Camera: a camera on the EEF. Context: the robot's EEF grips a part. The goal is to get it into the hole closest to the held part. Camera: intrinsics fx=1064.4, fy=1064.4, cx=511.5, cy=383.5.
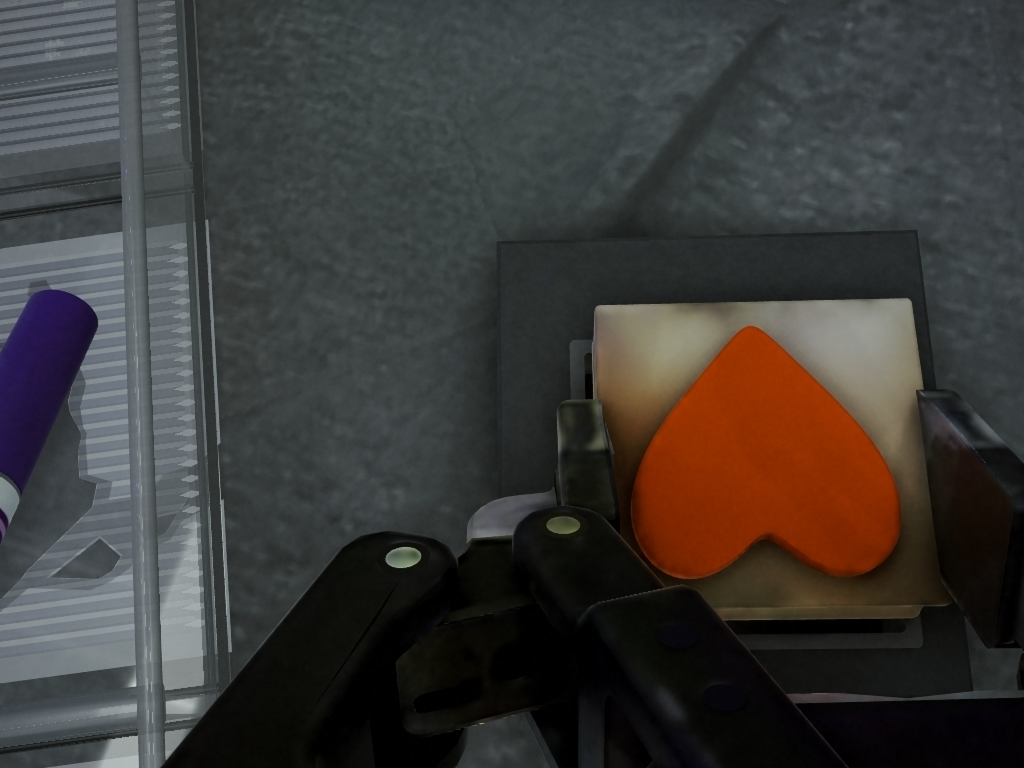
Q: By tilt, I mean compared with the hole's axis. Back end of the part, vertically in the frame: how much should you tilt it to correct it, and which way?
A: 3°, down

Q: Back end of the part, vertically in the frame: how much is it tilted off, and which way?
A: 3°, up

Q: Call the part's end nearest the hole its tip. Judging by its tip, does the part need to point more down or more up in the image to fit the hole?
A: up

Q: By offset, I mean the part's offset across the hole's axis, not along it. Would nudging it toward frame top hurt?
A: Yes

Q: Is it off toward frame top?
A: Yes
